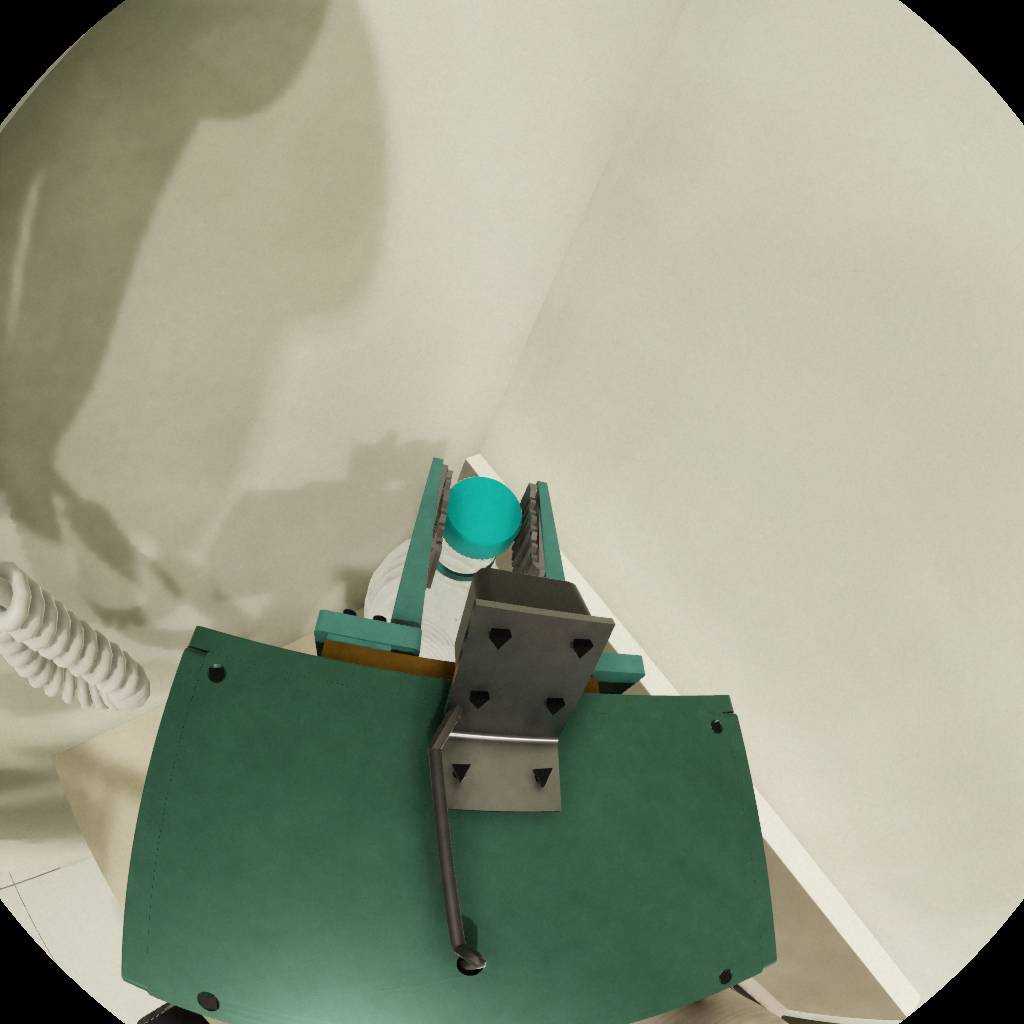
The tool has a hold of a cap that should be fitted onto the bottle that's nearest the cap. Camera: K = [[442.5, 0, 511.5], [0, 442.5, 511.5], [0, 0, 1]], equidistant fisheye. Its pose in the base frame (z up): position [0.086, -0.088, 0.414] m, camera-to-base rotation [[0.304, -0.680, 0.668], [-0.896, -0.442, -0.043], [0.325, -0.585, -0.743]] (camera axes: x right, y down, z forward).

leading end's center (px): (477, 523)
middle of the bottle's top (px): (469, 530)
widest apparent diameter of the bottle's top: 69 px
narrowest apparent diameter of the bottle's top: 55 px
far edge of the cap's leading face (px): (491, 493)
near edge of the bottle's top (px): (457, 557)
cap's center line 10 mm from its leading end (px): (483, 511)
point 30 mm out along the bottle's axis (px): (491, 484)
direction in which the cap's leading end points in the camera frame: [-0.29, 0.48, 0.83]
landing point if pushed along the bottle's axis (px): (475, 528)
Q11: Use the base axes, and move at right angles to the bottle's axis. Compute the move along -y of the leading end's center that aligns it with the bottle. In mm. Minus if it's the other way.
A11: -1.5
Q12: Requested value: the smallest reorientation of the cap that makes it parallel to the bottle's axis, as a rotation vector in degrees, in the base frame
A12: [-1, 8, 0]
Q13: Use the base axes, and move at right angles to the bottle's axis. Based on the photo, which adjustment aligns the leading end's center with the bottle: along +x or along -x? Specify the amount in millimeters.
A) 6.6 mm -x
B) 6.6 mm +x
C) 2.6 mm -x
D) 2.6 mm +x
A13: C
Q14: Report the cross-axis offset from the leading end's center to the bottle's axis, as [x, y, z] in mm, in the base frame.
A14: [-2.6, 1.5, 0.0]
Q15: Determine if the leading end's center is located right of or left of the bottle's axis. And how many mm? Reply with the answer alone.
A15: right, 1.6 mm
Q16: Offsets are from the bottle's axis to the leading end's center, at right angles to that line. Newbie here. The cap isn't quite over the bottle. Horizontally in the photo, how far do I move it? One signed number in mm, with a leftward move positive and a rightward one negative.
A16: +1.6 mm
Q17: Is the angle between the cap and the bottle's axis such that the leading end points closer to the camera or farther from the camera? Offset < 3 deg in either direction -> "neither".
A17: farther
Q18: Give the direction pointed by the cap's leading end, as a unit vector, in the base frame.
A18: [0.14, 0.01, -0.99]
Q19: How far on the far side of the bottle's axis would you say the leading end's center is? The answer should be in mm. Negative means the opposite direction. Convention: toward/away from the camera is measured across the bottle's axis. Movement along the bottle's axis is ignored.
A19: +2.5
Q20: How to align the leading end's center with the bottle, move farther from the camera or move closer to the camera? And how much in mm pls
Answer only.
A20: closer, 2.5 mm
